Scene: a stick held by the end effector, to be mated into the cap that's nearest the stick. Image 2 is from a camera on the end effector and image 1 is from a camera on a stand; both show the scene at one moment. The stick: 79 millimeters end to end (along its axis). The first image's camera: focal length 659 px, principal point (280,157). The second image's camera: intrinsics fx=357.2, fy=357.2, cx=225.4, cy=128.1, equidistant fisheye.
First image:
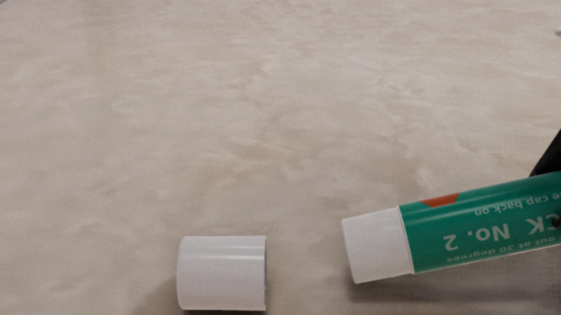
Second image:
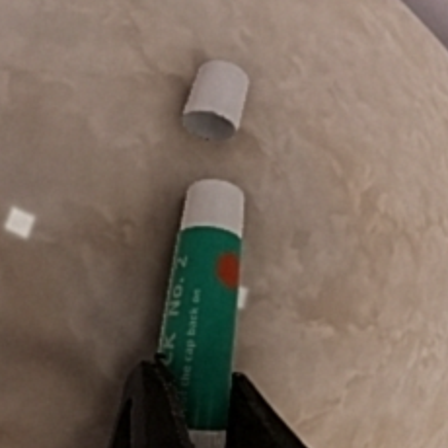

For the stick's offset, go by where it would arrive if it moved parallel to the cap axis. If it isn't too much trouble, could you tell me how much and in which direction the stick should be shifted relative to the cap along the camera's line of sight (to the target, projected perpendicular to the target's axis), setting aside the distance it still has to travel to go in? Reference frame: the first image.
6.1 mm toward the camera

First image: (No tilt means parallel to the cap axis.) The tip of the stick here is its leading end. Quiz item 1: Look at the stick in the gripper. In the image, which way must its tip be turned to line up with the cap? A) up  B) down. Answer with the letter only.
A

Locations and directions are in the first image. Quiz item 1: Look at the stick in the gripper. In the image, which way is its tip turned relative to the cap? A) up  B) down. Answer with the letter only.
B

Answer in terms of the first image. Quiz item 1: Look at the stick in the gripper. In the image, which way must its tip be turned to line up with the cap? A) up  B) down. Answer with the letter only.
A

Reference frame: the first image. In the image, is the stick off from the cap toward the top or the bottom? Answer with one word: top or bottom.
top

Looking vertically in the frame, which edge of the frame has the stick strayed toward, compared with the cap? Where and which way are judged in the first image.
The top edge

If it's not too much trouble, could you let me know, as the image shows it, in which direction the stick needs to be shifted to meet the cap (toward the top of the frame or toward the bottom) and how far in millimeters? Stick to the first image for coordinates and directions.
Toward the bottom of the frame, 5.7 mm

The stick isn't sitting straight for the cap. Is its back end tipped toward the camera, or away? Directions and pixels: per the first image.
Toward
